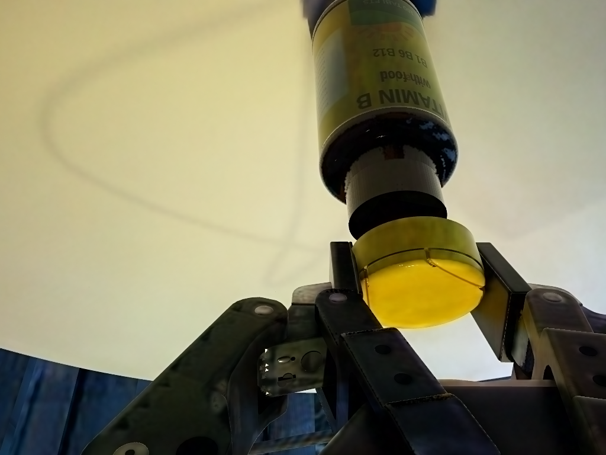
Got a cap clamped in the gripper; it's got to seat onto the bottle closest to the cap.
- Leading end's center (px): (411, 254)
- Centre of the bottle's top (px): (397, 222)
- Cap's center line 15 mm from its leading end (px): (418, 295)
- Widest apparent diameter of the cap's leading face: 126 px
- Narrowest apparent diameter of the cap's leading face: 68 px
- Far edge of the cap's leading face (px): (416, 284)
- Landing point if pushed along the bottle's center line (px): (406, 224)

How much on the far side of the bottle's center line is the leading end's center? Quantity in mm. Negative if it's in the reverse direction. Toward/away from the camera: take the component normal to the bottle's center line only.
2.1

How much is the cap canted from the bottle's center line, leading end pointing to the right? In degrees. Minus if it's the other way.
1
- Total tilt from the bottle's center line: 1 deg
